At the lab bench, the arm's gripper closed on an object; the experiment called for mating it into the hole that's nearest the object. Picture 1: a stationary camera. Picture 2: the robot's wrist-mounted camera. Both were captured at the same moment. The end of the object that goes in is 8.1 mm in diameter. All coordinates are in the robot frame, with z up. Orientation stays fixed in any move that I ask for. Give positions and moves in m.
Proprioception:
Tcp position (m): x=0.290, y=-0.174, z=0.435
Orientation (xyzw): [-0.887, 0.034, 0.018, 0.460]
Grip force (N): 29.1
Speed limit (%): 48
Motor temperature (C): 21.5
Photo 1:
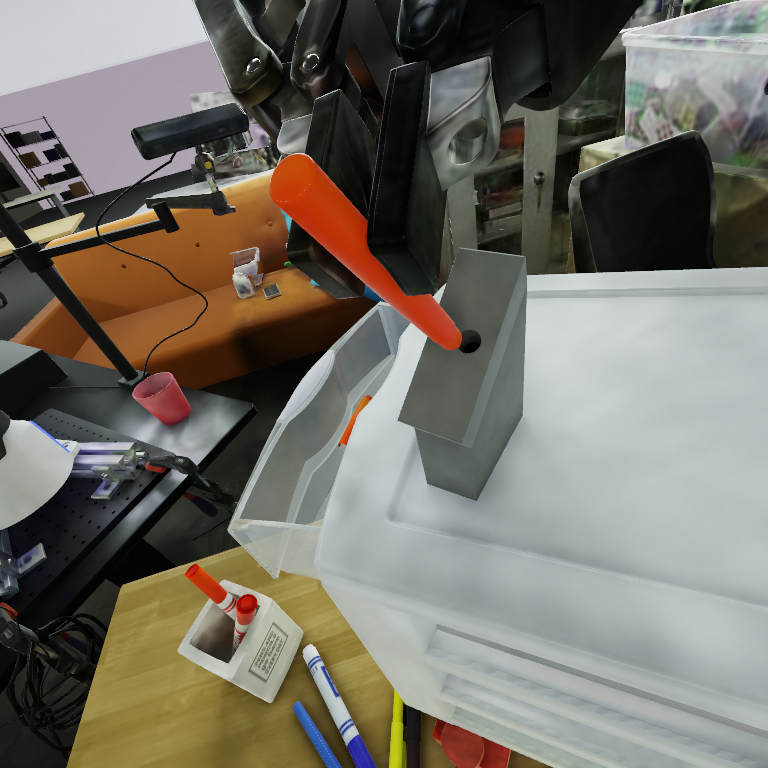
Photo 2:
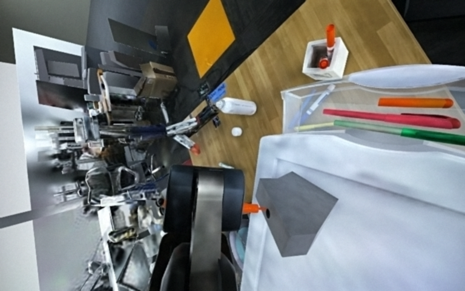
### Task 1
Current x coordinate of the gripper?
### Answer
0.290 m

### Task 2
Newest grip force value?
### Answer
29.1 N
